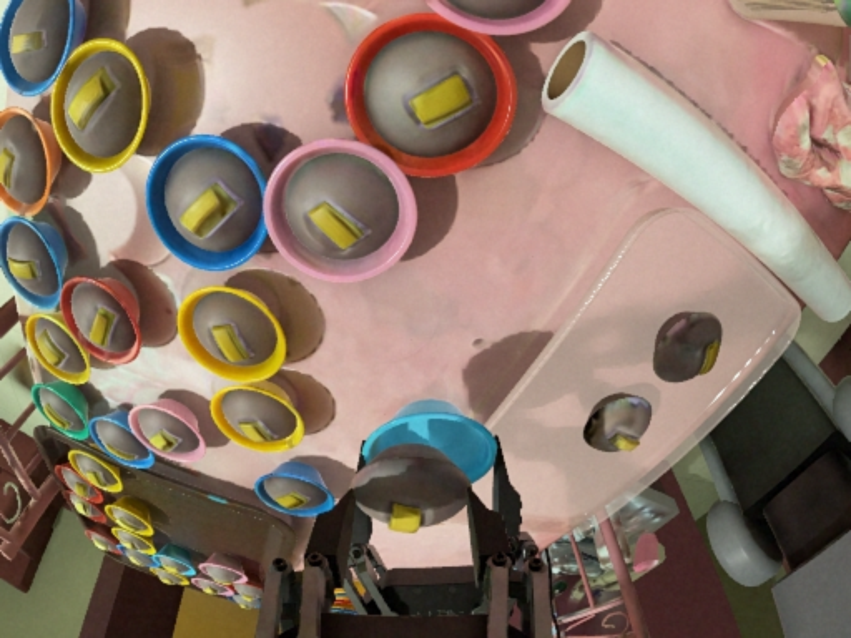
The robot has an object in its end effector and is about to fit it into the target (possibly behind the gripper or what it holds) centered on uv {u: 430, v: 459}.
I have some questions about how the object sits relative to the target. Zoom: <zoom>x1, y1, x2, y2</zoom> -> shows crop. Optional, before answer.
<zoom>290, 260, 590, 560</zoom>
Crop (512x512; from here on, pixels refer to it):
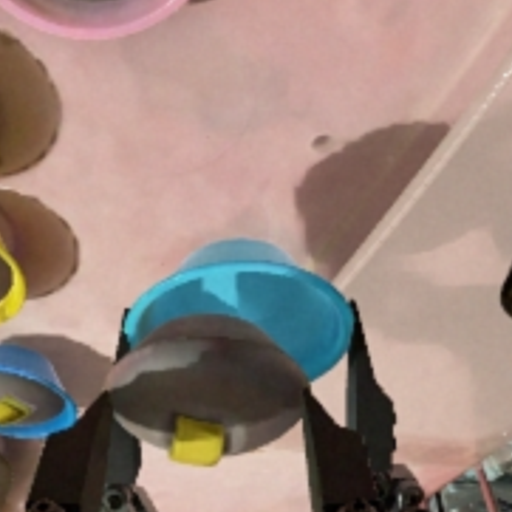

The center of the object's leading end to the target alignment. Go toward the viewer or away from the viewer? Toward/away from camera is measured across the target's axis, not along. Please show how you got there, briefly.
Leading end at (209, 351), target at (240, 340)
Gap along the axis ≈ 7.3 mm
Pushed straight in, it lands at (209, 333)
Its miss has a component of 8.5 px toward the viewer
Scale that way ≈ 1.76 px/mm
Offset = 8.5 / 1.76 = 4.8 mm
So: Away

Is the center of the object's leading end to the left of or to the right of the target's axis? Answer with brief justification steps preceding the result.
Leading end at (209, 351), target at (240, 340)
Gap along the axis ≈ 7.3 mm
Pushed straight in, it lands at (209, 333)
Its miss has a component of 31.6 px to the left
Scale that way ≈ 3.06 px/mm
Offset = 31.6 / 3.06 = 10.3 mm
So: Left

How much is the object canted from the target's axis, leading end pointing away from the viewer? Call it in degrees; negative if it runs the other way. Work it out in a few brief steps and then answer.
If it were straight, the object would be seen about 55° from end-on
It's seen about 54° from end-on
Its tail end leans 55 - 54 = 1° toward the viewer, so its leading end points away from the viewer
So: 1

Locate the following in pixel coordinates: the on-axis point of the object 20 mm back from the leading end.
(208, 403)

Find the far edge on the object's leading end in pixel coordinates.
(211, 387)

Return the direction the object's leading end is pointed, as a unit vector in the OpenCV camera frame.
[-0.01, -0.55, 0.83]

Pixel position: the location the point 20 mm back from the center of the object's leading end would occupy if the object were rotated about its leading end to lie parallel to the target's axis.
(209, 404)
